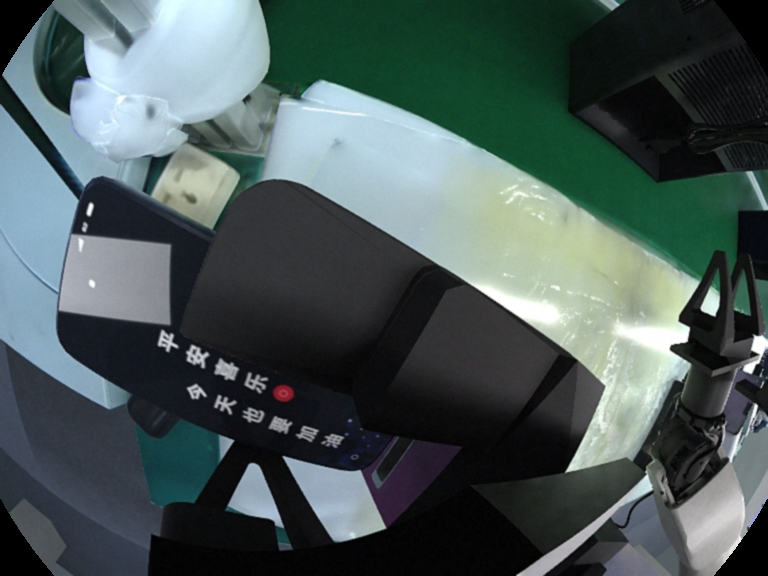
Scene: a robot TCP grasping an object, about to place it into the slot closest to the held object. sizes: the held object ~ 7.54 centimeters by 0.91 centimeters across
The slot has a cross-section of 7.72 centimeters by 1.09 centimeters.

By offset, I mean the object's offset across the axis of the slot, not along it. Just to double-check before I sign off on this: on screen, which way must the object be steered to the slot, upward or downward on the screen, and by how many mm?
Downward, 3.9 mm
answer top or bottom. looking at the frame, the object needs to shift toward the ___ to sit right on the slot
bottom
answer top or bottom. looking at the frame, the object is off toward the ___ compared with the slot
top
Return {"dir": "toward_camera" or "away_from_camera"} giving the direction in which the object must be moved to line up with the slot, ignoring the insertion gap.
{"dir": "away_from_camera"}
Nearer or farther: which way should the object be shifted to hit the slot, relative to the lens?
Farther
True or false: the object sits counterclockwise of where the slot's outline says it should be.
False.
